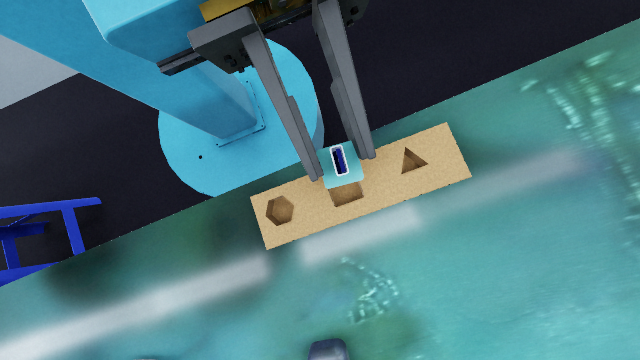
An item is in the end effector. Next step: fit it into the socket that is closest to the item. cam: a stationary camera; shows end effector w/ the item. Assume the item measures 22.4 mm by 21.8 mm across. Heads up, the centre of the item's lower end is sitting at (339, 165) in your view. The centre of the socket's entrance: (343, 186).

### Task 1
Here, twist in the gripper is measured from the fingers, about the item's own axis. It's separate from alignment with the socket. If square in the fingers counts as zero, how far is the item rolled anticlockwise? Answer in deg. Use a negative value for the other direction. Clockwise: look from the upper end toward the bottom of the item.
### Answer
-6
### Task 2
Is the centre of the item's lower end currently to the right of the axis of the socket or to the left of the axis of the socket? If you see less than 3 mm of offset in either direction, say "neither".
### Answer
neither
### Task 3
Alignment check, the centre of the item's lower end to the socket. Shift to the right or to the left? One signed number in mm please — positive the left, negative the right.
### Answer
-2.1
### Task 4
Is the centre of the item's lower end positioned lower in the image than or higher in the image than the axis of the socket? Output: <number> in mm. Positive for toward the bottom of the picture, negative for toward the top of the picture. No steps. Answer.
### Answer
-10.2
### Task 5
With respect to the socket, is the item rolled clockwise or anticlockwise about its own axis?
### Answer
Clockwise
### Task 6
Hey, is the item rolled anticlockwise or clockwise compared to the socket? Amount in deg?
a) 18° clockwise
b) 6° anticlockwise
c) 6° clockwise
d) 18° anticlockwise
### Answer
c
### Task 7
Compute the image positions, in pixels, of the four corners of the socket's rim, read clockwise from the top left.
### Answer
(323, 177), (353, 165), (365, 196), (334, 208)
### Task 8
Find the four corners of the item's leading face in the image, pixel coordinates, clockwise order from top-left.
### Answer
(316, 151), (353, 140), (364, 179), (326, 189)
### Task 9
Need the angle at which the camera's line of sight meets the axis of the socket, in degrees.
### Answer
3°
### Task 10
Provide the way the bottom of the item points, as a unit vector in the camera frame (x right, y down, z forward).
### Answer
[0.09, 0.02, 1.00]
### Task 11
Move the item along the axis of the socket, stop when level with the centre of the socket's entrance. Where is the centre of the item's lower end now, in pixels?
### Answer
(340, 172)
